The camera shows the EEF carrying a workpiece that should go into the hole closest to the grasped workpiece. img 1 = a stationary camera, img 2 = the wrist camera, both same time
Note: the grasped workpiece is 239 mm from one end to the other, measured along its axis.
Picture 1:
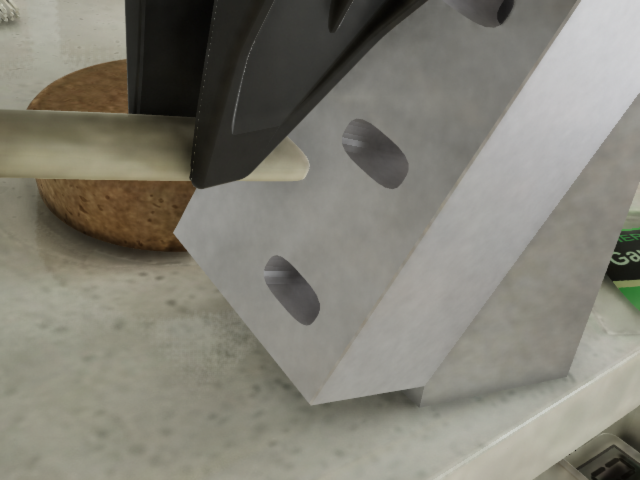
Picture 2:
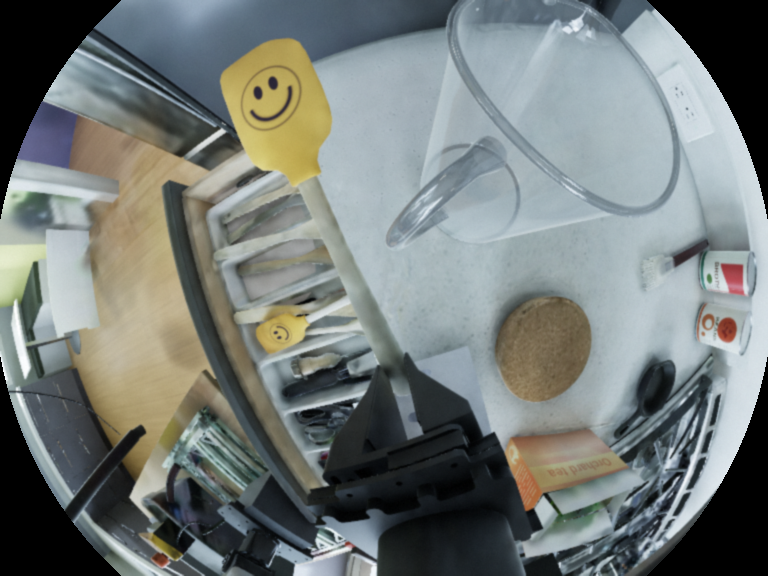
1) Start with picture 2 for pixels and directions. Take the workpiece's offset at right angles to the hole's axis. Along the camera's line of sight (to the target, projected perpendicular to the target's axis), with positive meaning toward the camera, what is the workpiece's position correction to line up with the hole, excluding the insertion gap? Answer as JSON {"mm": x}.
{"mm": 3.1}
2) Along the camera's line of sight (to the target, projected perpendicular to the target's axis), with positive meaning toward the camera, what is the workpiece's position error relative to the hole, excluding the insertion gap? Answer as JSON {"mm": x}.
{"mm": -3.1}
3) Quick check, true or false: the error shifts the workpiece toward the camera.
False
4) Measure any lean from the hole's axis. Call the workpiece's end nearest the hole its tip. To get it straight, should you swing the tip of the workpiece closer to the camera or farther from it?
farther
